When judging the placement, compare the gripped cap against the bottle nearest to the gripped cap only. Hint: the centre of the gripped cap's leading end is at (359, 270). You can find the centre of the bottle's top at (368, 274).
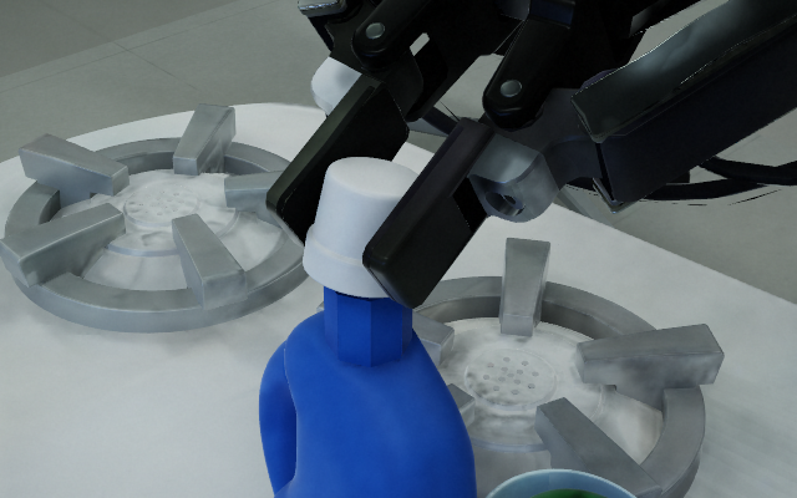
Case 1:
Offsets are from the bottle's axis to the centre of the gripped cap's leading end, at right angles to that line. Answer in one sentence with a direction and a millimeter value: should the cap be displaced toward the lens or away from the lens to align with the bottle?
It should be displaced 4.3 mm away from the lens.

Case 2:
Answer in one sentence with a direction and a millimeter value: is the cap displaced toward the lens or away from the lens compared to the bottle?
It is displaced 4.3 mm toward the lens.

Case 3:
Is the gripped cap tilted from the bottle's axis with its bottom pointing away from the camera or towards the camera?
towards

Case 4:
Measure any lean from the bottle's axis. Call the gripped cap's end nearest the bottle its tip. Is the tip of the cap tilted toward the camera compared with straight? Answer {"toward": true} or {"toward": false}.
{"toward": true}

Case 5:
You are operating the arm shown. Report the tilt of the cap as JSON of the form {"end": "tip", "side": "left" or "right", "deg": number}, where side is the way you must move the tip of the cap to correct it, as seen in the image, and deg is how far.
{"end": "tip", "side": "right", "deg": 10}

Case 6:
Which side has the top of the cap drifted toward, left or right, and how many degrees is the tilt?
Right, 10°

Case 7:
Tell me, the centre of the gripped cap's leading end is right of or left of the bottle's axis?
left
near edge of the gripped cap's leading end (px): (361, 297)
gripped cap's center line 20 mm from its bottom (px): (374, 187)
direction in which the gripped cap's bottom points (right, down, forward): [-0.18, 0.89, 0.42]
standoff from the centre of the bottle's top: 4.1 mm
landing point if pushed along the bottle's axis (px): (359, 285)
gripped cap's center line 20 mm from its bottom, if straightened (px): (359, 193)
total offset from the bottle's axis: 4.7 mm
